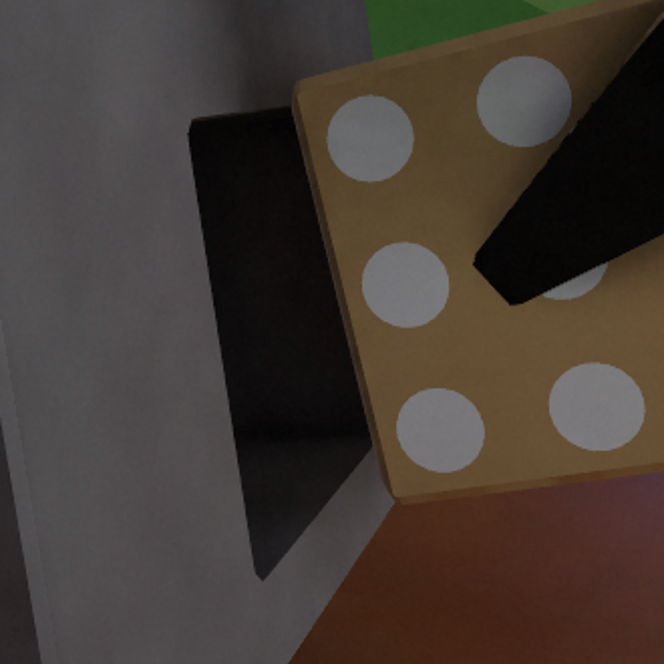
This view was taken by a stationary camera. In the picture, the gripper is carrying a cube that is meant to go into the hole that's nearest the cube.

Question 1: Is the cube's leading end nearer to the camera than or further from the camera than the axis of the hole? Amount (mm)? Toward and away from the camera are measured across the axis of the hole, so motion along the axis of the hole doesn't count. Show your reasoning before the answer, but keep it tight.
Leading end at (365, 264), hole at (302, 305)
Gap along the axis ≈ 5.5 mm
Pushed straight in, it lands at (329, 267)
Its miss has a component of 30.7 px further from the camera
Scale that way ≈ 2.44 px/mm
Offset = 30.7 / 2.44 = 12.6 mm
So: further, 12.6 mm
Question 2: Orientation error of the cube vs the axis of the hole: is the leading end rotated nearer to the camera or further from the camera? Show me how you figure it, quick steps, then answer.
Leading end at (365, 264)
10 mm back along its center line: (434, 250)
If it were straight, that would be at (434, 258)
The difference has a component of 2.0 px further from the camera
At about 1.72 px/mm, that's 2.0 / 1.72 = 1.2 mm
Its tail end leans asin(1.2 / 10) = 7° that way, so its leading end points nearer to the camera
So: nearer
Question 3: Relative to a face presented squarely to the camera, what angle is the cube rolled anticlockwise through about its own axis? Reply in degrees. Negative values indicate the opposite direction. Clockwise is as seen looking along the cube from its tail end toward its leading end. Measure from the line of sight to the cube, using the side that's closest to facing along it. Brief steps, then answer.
Across its leading end, its midline runs from (322, 86) to (408, 441)
Square to the camera, that would run from (327, 87) to (405, 447)
So it's rolled about 7° anticlockwise
So: 7
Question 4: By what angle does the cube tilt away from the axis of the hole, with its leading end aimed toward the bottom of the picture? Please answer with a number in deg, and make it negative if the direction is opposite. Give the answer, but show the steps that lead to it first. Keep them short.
Leading end at (365, 264)
10 mm back along its center line: (434, 250)
If it were straight, that would be at (434, 258)
The difference has a component of 8.4 px toward the top of the picture
At about 7.14 px/mm, that's 8.4 / 7.14 = 1.2 mm
Its tail end leans asin(1.2 / 10) = 7° that way, so its leading end points toward the bottom of the picture
So: 7
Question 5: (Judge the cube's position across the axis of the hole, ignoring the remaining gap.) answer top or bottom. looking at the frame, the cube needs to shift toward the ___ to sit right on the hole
bottom
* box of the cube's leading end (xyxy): [280, 85, 426, 510]
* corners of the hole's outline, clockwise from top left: (184, 119), (334, 99), (383, 434), (257, 589)
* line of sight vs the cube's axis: 80°
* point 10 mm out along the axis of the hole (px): (373, 300)
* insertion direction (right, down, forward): [-0.89, 0.11, 0.43]
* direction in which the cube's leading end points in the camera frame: [-0.92, 0.22, 0.31]
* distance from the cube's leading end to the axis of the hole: 13.5 mm
